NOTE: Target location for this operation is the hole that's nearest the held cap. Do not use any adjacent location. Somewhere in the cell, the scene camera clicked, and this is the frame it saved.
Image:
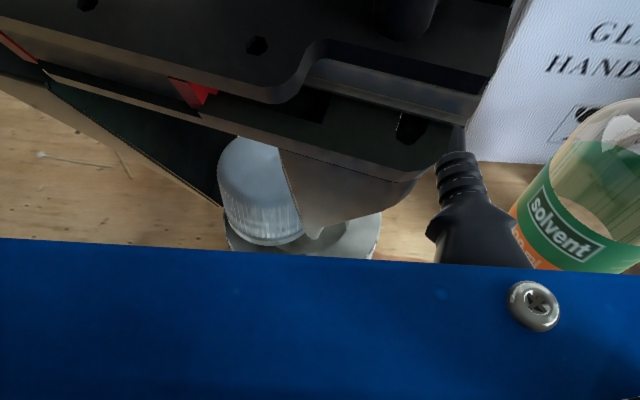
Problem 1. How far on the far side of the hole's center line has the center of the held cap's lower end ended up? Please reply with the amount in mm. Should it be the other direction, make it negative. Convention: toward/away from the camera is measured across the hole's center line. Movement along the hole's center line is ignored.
+2.1

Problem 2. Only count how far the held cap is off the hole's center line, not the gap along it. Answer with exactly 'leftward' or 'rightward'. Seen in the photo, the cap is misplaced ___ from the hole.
leftward

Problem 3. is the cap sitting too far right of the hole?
no

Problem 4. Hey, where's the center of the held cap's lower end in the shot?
[271, 205]

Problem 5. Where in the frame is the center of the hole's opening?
[303, 210]

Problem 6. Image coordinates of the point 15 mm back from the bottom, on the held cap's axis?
[269, 179]

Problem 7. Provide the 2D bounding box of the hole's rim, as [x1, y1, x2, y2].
[255, 172, 350, 253]

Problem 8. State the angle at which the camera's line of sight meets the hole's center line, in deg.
32

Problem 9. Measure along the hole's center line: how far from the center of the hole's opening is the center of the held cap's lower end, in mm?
0.7 mm

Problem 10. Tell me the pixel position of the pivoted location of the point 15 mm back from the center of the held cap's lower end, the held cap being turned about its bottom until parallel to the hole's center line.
[269, 180]

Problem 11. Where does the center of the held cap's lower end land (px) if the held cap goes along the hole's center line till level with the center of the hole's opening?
[272, 207]

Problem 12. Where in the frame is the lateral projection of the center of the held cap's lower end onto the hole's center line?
[303, 209]
